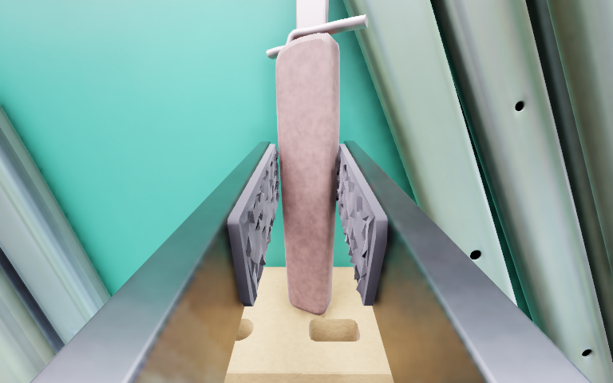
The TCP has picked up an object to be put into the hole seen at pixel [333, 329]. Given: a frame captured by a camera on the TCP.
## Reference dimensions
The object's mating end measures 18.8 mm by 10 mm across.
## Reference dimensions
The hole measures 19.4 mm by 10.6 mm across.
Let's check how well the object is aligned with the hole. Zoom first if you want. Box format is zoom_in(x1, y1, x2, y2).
zoom_in(170, 173, 380, 383)
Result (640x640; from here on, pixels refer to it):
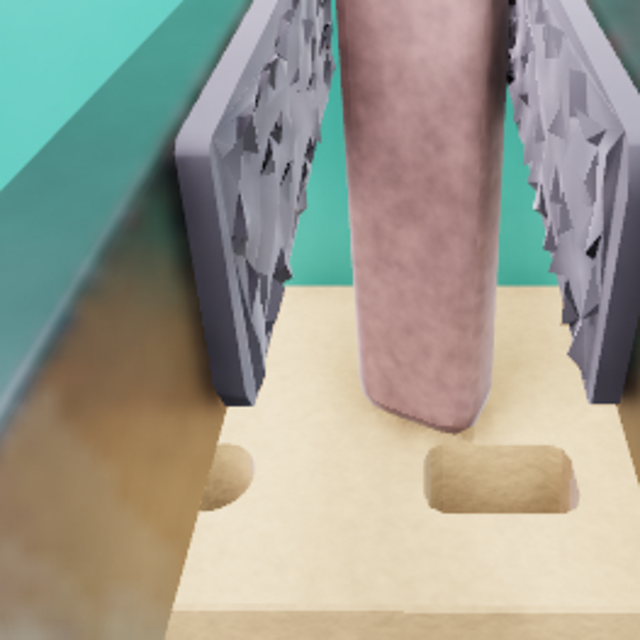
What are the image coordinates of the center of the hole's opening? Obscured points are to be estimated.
(499, 477)
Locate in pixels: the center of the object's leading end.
(426, 406)
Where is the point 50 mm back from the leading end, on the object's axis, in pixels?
(424, 74)
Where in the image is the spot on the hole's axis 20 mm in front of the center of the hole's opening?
(503, 341)
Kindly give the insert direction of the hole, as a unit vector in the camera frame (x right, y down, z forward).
[0.01, 0.97, 0.25]
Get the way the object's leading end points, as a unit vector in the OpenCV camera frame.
[0.01, 0.97, 0.25]
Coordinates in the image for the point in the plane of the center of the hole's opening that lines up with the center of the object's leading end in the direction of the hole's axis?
(426, 408)
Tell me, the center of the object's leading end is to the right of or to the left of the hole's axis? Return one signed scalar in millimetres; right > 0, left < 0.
-10.1
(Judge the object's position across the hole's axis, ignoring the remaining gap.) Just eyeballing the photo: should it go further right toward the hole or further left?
It should go further right.
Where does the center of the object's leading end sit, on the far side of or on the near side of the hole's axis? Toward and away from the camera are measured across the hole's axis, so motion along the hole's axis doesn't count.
Far side
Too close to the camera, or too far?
Too far.
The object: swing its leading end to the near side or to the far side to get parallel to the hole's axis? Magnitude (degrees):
0 degrees
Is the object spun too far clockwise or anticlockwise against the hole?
clockwise
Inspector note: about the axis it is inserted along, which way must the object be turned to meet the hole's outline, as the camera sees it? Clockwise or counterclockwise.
counterclockwise
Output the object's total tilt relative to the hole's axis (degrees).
0 degrees
